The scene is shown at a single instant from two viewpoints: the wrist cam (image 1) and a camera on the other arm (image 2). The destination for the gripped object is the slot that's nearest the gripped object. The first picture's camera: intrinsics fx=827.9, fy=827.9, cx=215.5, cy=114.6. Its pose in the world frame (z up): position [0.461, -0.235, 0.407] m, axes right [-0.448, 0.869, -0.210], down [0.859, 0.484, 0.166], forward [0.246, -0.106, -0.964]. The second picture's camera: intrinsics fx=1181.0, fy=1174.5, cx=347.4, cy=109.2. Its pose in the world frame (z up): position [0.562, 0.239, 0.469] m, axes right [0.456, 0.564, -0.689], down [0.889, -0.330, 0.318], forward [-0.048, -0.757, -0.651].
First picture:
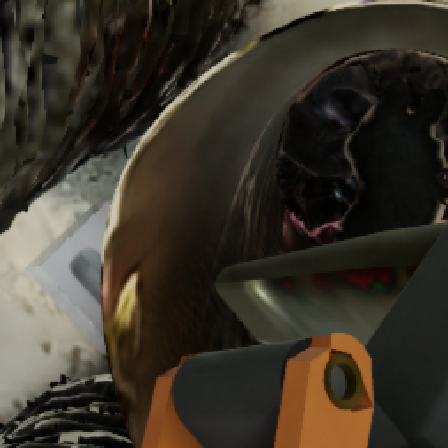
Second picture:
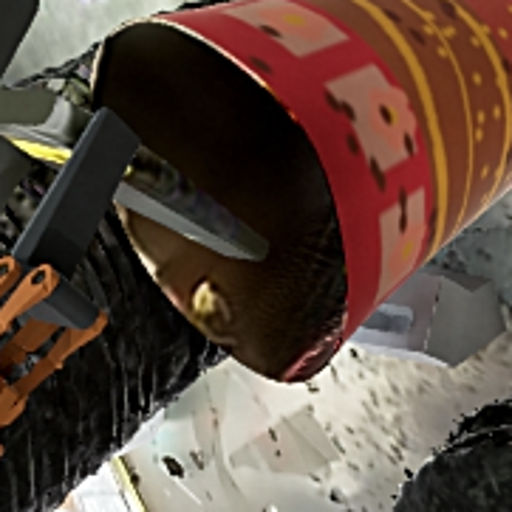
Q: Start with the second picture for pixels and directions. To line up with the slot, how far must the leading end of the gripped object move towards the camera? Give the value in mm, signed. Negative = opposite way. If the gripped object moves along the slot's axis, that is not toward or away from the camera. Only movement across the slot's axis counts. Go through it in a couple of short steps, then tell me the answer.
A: The second picture: leading end at [245, 247], slot at [385, 317]
The first picture: leading end at [247, 304], slot at [103, 282]
Let g be the gap along the axis, d the offset away from the second picture's camera, and s the offset downward in the second picture
s ≈ -0.8 mm
In the second picture it looks 72.5 mm out along the axis: 0.61 g + 0.79 d = 72.5
In the first picture it looks 11.1 mm across the axis (down is positive): -0.91 d + 0.42 s = 11.1
Solving: g = 135.1 mm, d = -12.6 mm
Final answer: -12.6
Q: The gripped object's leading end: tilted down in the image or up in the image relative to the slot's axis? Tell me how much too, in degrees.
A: 4 degrees down
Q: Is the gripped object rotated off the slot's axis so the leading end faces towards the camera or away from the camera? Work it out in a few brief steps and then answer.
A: If it were straight, the gripped object would be seen about 45° from end-on
It's seen about 41° from end-on
Its rear end leans 45 - 41 = 4° towards the camera, so its leading end points away from the camera
Final answer: away
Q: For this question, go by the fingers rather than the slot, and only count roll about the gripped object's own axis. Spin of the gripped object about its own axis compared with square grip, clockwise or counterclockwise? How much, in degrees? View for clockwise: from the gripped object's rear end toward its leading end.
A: 1 degree counterclockwise
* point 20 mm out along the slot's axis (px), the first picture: [116, 281]
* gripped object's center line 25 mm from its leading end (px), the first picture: [292, 306]
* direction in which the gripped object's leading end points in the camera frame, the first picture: [-0.49, 0.17, 0.85]
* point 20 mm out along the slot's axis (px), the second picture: [364, 307]
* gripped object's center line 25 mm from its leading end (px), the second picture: [213, 228]
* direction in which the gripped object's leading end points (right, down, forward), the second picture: [0.50, 0.44, 0.75]
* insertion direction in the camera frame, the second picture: [0.58, 0.40, 0.72]
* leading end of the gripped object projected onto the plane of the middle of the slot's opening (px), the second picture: [402, 324]
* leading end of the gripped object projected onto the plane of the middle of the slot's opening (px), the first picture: [117, 306]
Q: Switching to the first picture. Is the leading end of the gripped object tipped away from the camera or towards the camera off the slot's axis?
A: towards
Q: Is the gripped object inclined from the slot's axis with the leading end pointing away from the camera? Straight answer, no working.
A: no
